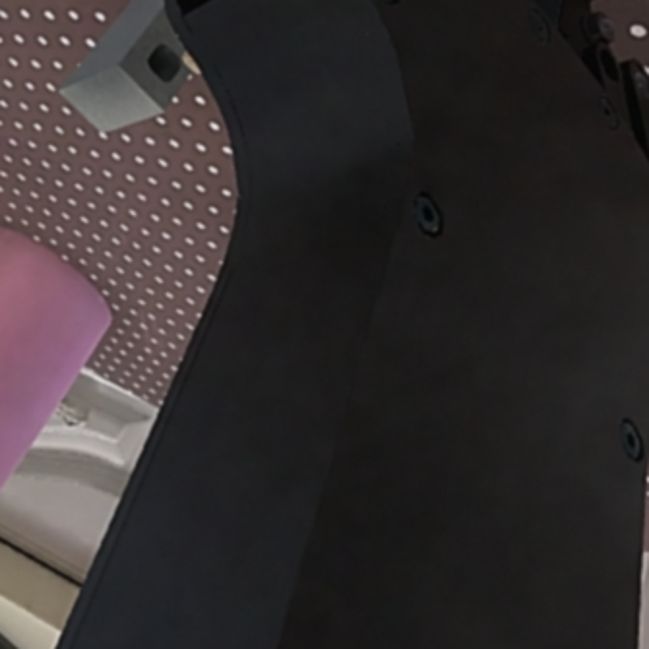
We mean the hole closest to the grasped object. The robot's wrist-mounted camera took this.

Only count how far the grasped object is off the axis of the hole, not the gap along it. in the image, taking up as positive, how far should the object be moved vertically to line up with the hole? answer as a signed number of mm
+1.7 mm

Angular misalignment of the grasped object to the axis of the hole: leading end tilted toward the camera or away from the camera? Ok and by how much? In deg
Unclear from this view: probably between 21.0 degrees toward and 9.0 degrees away. I'd look again from closer, or from another side.

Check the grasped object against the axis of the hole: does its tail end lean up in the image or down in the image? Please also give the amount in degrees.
Unclear from this view: somewhere between 13.0 degrees up and 17.0 degrees down. A closer look or another angle would help.

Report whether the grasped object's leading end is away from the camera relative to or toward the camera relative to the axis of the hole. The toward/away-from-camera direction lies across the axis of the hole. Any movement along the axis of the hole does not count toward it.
toward

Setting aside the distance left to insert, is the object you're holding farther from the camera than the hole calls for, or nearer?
Nearer

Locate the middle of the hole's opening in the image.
[164, 63]

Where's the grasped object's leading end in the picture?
[192, 59]

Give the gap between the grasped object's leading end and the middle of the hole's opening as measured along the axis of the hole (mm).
13.9

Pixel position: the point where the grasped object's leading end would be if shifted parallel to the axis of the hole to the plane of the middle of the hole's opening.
[161, 71]

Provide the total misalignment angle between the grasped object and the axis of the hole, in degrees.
3.1
